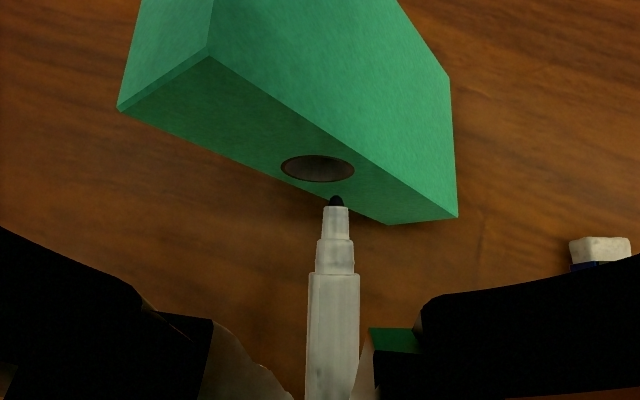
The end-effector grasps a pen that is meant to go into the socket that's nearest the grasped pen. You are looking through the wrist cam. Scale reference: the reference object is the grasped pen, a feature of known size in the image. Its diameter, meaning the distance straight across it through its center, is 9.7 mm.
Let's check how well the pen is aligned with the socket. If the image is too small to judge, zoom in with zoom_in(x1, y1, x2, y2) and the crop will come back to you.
zoom_in(140, 70, 470, 400)
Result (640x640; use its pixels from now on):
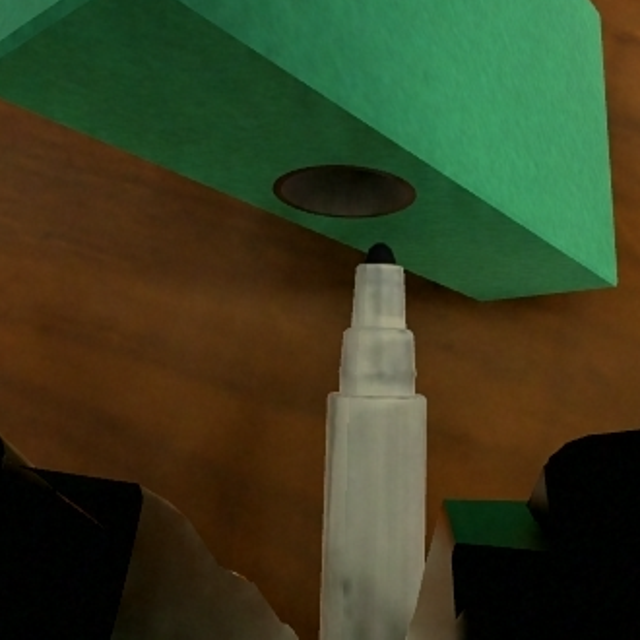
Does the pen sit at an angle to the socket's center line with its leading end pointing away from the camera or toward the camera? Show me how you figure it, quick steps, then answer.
If it were straight, the pen would be seen about 73° from end-on
It's seen about 81° from end-on
Its tail end leans 81 - 73 = 8° away from the camera, so its leading end points toward the camera
=> Toward
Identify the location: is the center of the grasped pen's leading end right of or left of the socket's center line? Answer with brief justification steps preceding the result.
Leading end at (380, 243), socket at (344, 194)
Gap along the axis ≈ 3.9 mm
Pushed straight in, it lands at (381, 207)
Its miss has a component of 37.9 px right
Scale that way ≈ 9.93 px/mm
Offset = 37.9 / 9.93 = 3.8 mm
=> Right
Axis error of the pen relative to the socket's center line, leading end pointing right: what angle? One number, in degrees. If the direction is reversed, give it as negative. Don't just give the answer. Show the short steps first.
Leading end at (380, 243)
30 mm back along its center line: (373, 555)
If it were straight, that would be at (368, 565)
The difference has a component of 5.4 px right
At about 10.88 px/mm, that's 5.4 / 10.88 = 0.5 mm
Its tail end leans asin(0.5 / 30) = 1° that way, so its leading end points left
=> -1
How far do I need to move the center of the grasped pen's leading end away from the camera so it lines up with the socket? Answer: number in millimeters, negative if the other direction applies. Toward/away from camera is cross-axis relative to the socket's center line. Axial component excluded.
-3.3
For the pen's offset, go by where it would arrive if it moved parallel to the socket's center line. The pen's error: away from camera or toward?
Away from the camera.
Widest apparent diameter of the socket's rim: 126 px
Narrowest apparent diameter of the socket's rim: 46 px
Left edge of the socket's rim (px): (281, 191)
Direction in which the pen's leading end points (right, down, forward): [0.03, -0.99, 0.15]
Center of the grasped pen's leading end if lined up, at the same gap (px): (342, 231)
